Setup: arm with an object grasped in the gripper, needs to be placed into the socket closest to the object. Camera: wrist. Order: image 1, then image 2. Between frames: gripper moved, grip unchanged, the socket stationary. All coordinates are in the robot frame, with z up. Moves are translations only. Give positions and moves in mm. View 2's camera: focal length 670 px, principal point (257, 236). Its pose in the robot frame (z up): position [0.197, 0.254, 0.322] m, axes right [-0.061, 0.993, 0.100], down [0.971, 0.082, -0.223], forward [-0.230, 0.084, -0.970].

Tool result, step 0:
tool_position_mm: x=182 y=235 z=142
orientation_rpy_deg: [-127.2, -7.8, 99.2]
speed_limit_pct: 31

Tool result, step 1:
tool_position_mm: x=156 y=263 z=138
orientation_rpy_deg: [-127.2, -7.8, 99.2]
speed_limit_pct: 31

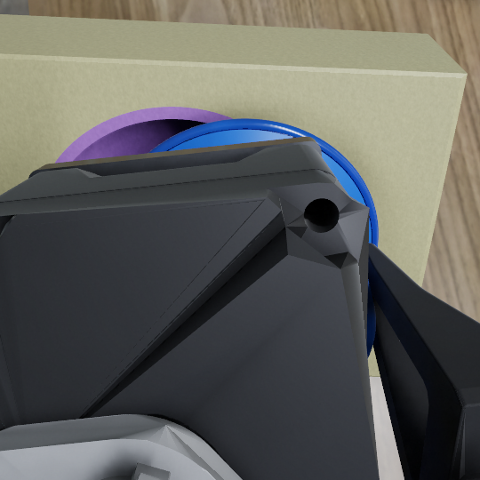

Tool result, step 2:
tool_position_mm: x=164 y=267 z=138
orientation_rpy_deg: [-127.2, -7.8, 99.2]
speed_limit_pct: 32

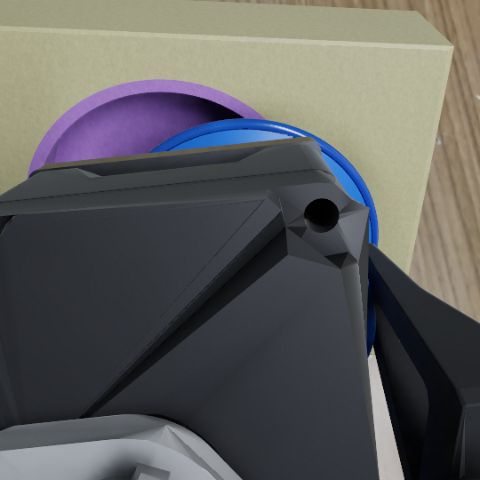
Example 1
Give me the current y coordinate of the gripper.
267 mm
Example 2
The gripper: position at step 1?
x=156 y=263 z=138
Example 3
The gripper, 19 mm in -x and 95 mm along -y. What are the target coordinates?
x=145 y=172 z=138
